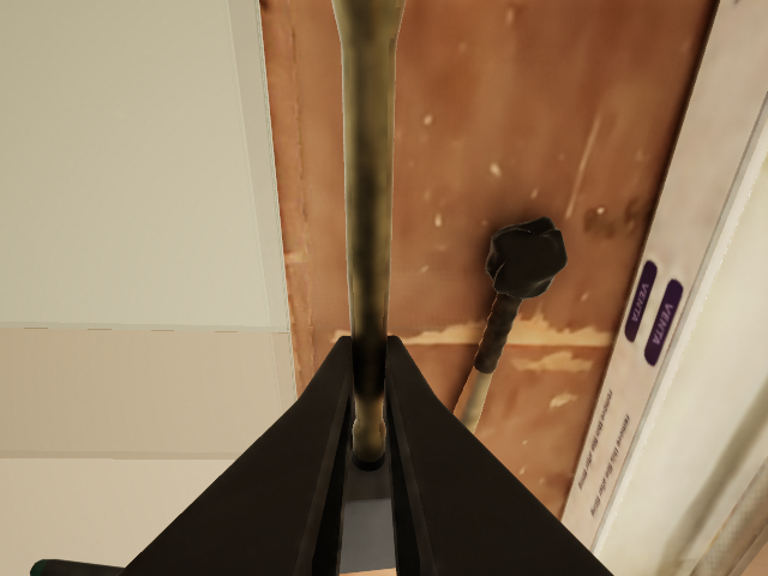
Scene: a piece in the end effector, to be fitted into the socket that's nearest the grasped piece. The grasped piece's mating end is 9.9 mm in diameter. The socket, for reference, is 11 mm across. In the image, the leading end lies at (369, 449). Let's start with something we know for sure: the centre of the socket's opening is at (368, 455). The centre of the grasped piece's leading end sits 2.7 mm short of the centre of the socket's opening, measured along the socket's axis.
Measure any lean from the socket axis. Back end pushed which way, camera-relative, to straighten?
Away from the camera.
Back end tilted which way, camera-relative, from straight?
Toward the camera.
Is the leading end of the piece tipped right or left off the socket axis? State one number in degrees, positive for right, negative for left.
+5.8
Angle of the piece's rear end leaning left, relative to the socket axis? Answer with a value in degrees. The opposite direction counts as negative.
+5.8
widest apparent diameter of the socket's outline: 35 px
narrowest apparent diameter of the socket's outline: 30 px
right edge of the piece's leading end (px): (385, 450)
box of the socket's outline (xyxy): [350, 441, 385, 471]
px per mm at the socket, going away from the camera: 2.7
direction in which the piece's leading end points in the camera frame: [-0.02, 0.84, 0.54]
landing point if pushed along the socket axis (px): (368, 454)
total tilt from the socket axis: 7.0 degrees
